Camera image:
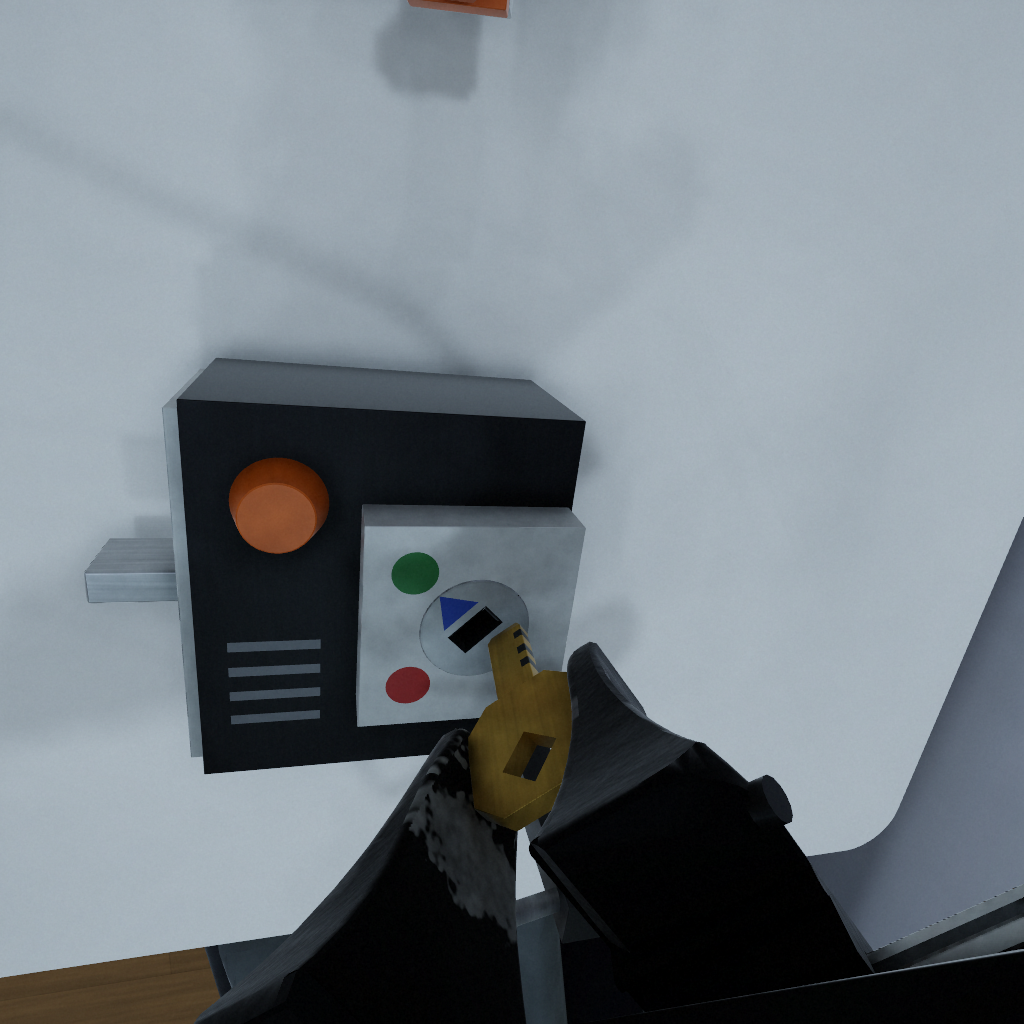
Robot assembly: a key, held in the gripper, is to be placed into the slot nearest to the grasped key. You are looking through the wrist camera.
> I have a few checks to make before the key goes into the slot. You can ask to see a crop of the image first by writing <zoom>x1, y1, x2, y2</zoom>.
<zoom>400, 570, 600, 770</zoom>
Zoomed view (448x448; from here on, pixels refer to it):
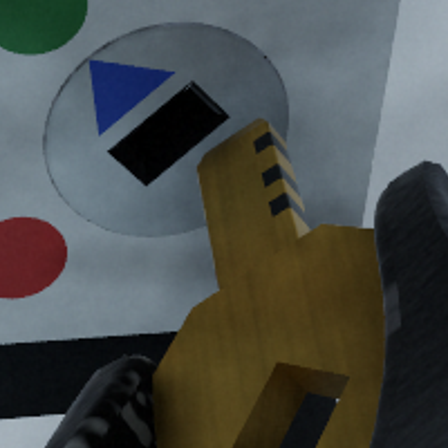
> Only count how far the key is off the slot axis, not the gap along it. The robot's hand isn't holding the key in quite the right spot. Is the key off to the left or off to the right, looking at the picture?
It's off to the right.
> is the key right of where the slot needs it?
yes
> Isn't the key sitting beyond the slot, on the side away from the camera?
No
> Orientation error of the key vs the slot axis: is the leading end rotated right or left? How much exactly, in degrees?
Right, 6°
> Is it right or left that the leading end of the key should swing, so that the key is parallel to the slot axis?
Left
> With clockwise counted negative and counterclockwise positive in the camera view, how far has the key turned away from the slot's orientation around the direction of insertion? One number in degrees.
-3°
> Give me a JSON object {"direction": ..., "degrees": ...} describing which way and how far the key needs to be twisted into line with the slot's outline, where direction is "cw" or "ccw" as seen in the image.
{"direction": "ccw", "degrees": 3}
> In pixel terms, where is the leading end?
[236, 140]
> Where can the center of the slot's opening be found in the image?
[169, 134]
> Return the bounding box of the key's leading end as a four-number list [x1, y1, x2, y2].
[197, 110, 275, 169]
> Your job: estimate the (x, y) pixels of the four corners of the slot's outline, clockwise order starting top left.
[114, 151], [191, 87], [222, 117], [146, 180]
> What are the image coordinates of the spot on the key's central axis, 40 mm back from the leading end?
[297, 397]
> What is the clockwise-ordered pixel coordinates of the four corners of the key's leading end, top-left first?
[197, 153], [261, 110], [275, 127], [212, 169]
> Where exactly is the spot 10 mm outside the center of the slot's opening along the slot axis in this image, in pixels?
[186, 182]
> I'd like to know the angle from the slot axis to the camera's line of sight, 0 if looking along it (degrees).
35°
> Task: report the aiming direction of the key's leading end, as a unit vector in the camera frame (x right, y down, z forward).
[-0.15, -0.42, 0.90]
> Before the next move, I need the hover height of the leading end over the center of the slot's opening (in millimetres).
7.5 mm
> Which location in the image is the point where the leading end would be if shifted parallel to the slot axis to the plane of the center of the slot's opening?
[222, 105]
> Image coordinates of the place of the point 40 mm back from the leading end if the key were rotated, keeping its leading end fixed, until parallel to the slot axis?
[340, 381]
